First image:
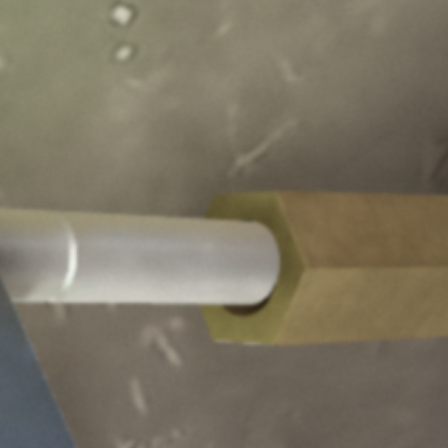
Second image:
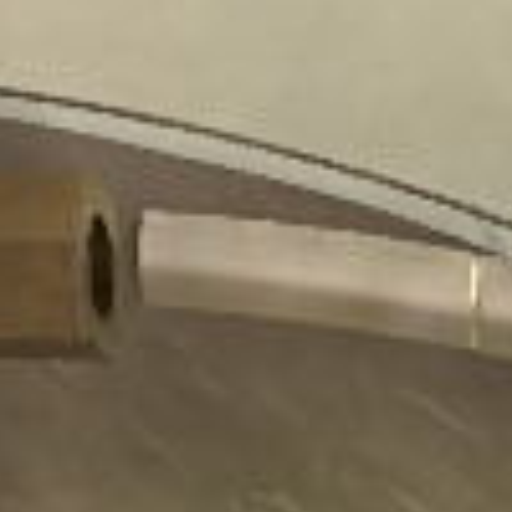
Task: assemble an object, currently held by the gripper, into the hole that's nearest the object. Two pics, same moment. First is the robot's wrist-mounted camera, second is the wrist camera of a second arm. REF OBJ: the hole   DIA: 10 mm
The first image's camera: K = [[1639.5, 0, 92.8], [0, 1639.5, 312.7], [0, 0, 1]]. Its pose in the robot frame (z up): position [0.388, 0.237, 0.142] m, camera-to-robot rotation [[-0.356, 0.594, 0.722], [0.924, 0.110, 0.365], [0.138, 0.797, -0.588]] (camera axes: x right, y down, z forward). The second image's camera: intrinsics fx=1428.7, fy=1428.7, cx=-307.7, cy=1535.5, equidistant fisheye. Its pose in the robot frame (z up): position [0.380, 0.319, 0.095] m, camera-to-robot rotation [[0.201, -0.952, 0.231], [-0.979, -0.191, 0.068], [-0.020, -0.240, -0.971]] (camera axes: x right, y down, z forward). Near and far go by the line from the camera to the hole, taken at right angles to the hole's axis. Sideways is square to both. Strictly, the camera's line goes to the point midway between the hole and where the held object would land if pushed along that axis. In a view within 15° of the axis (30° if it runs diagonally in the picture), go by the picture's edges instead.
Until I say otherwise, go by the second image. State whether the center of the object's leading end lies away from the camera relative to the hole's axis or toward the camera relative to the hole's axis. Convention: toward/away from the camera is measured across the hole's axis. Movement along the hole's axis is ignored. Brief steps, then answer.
The second image: leading end at [138, 257], hole at [101, 268]
The first image: leading end at [256, 262], hole at [242, 267]
Let g be the gap along the axis, d the offset away from the second image's camera, and s the offset downward in the second image
s ≈ -1.1 mm
In the second image it looks 2.9 mm out along the axis: 0.98 g + 0.2 d = 2.9
In the first image it looks -1.3 mm out along the axis: 0.72 g + 0.67 d + 0.17 s = -1.3
Solving: g = 4.2 mm, d = -6.2 mm
=> Toward
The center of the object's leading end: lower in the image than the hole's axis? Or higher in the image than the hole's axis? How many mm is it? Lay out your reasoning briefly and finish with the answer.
Leading end at [138, 257], hole at [101, 268]
Gap along the axis ≈ 4.2 mm
Pushed straight in, it lands at [84, 255]
Its miss has a component of 12.6 px up in the image
Scale that way ≈ 11.3 px/mm
Offset = 12.6 / 11.3 = 1.1 mm
=> Higher, 1.1 mm
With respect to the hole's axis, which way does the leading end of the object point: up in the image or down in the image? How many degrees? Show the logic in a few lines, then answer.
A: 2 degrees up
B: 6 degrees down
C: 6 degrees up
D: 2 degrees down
Leading end at [138, 257]
20 mm back along its center line: [402, 288]
If it were straight, that would be at [402, 280]
The difference has a component of 8.0 px down in the image
At about 12.06 px/mm, that's 8.0 / 12.06 = 0.7 mm
Its back end leans asin(0.7 / 20) = 2° that way, so its leading end points up in the image
=> A
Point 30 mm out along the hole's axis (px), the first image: [2, 270]
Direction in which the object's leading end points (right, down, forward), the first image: [0.79, 0.00, 0.61]
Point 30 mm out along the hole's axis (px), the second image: [477, 305]
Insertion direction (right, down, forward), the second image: [-0.89, -0.26, 0.37]
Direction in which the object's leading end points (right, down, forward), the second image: [-0.90, -0.27, 0.34]
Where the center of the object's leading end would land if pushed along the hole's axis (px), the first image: [286, 262]
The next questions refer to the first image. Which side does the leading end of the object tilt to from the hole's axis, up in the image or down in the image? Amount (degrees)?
Down, 2 degrees
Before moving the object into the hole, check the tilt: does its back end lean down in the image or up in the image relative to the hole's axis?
Up
